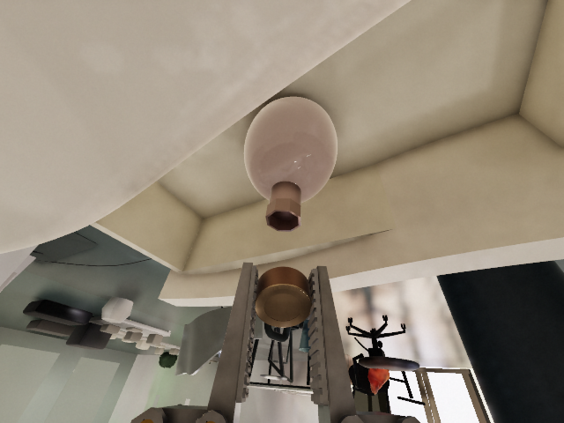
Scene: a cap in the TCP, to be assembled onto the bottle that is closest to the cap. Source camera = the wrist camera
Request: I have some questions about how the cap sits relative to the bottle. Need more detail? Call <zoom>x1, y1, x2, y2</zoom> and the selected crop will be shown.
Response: <zoom>210, 180, 370, 340</zoom>
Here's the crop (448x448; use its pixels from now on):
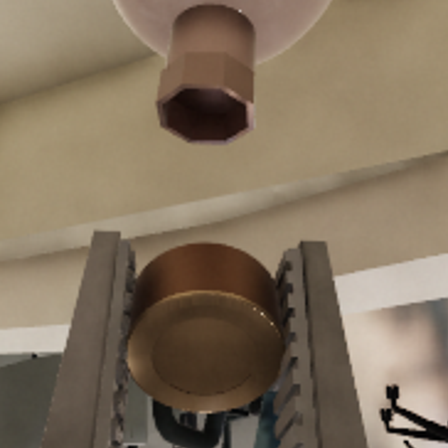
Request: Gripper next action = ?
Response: Swing the cap's tail end 3 degrees to the left and 26 degrees further from the camera, pivoting on its leading end. Shift the cap 3 mm to the left and 8 mm nearer to the camera. Then push it straight on.
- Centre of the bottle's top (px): x=205, y=116
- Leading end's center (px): x=204, y=299
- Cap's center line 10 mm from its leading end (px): x=204, y=338
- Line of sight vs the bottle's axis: 52 degrees
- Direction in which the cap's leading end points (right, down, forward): [0.00, -0.40, 0.92]
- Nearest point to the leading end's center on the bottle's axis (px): x=188, y=281
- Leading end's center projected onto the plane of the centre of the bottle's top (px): x=217, y=138
